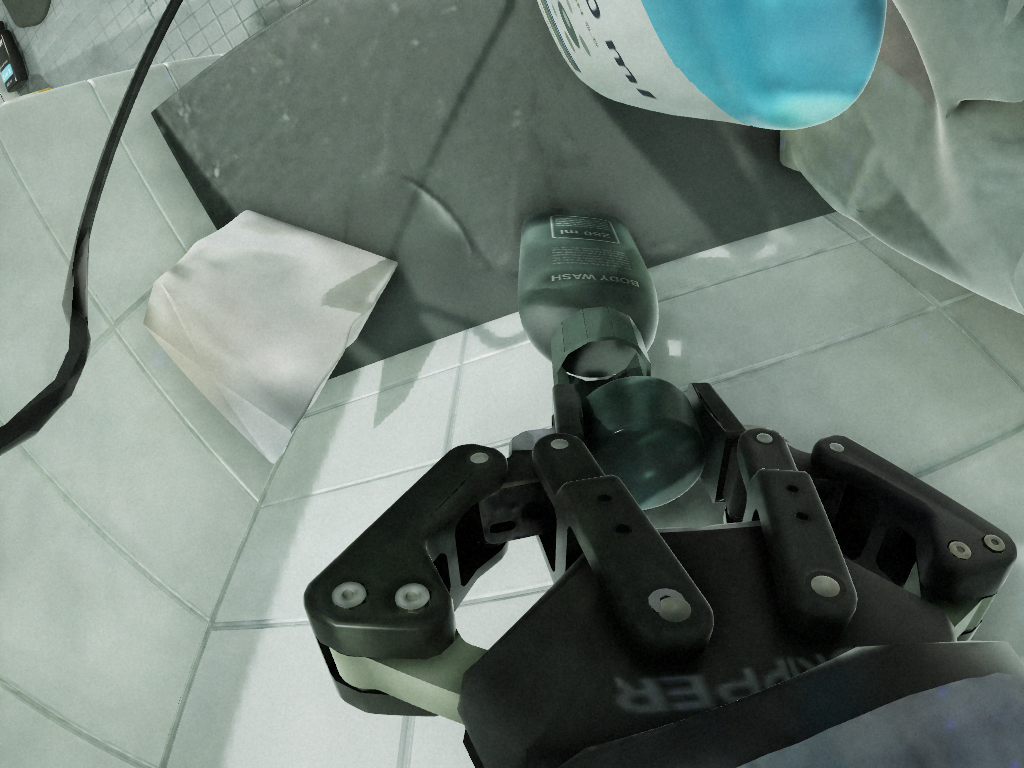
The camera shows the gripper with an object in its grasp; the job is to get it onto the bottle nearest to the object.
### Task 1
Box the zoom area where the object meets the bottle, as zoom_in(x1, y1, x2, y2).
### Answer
zoom_in(480, 260, 760, 540)
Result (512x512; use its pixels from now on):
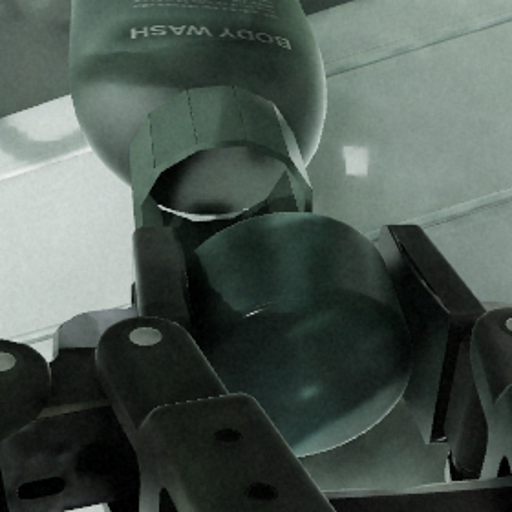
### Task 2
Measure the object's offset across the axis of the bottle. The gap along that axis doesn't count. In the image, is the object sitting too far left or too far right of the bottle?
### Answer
Right
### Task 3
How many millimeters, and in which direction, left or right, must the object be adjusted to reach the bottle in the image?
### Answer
6.6 mm, left
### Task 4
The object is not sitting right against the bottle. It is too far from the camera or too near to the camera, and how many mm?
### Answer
Too far from the camera, by 7.5 mm.
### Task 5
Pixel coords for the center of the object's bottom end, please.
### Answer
x=278, y=292
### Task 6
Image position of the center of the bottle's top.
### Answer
x=223, y=217
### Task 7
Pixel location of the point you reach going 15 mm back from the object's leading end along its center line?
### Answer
x=293, y=350
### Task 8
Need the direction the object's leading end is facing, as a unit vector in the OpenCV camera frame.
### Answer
[0.02, -0.57, 0.82]
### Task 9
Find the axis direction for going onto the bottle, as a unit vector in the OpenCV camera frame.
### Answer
[0.02, -0.59, 0.81]
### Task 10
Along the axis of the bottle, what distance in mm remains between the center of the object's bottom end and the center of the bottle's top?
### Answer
14.4 mm
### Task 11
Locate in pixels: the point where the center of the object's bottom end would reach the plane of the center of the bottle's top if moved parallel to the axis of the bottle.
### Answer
x=266, y=241
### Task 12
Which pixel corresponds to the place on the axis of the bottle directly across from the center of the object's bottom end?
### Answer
x=234, y=267
